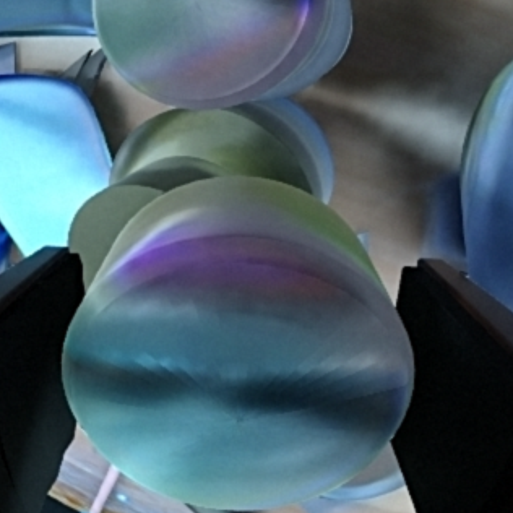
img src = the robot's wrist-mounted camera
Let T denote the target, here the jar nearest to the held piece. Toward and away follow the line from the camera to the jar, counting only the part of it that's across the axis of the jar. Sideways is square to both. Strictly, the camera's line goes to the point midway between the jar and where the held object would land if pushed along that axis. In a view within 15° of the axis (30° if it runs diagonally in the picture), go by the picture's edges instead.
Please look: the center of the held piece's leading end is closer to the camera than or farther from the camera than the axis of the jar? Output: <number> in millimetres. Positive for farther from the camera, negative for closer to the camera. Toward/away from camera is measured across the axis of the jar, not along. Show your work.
Leading end at (239, 319), jar at (148, 278)
Gap along the axis ≈ 7.3 mm
Pushed straight on, it lands at (250, 296)
Its miss has a component of 44.1 px closer to the camera
Scale that way ≈ 4.25 px/mm
Offset = 44.1 / 4.25 = 10.4 mm
Answer: -10.4
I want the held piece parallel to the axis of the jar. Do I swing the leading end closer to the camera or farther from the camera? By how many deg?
10° closer
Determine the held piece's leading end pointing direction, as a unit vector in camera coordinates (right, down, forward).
[0.08, -0.41, 0.91]
